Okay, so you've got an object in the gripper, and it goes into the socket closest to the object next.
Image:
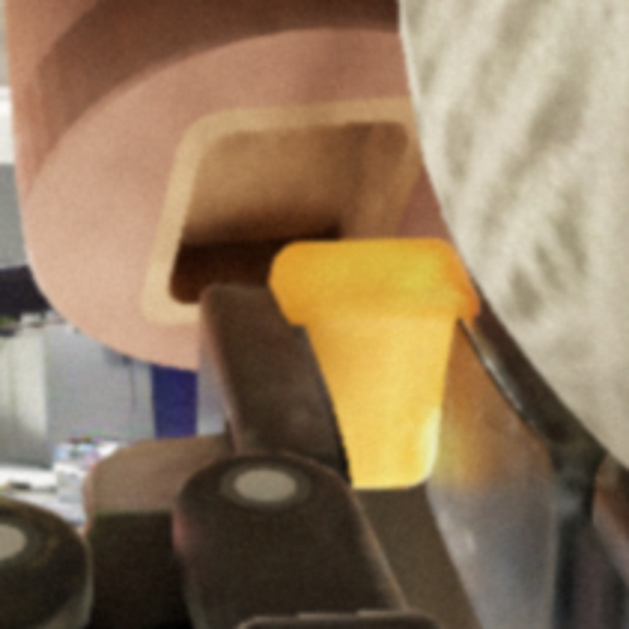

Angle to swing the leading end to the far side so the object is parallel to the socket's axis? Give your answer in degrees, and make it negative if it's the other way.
-16
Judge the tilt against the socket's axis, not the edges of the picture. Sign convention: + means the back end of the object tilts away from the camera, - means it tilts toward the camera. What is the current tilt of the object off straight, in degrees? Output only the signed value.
-16
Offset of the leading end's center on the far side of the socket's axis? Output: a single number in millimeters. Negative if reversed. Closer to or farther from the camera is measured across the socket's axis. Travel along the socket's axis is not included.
7.4
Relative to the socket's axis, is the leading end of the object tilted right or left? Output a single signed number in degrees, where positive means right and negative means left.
0
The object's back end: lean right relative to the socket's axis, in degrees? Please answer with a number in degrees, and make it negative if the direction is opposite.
0
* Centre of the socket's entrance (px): (284, 216)
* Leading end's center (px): (345, 325)
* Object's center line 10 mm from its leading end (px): (364, 394)
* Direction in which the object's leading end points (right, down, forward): [-0.04, -0.48, 0.88]
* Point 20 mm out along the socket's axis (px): (331, 395)
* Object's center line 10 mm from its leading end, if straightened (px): (371, 415)
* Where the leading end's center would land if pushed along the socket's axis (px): (326, 257)
